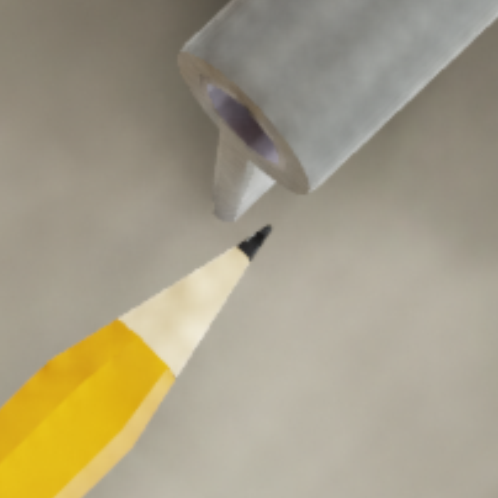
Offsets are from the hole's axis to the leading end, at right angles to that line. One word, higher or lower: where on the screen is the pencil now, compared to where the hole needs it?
lower
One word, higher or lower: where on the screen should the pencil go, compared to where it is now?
higher
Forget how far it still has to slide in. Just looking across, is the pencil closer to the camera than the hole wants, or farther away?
closer
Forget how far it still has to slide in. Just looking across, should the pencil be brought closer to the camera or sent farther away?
farther away
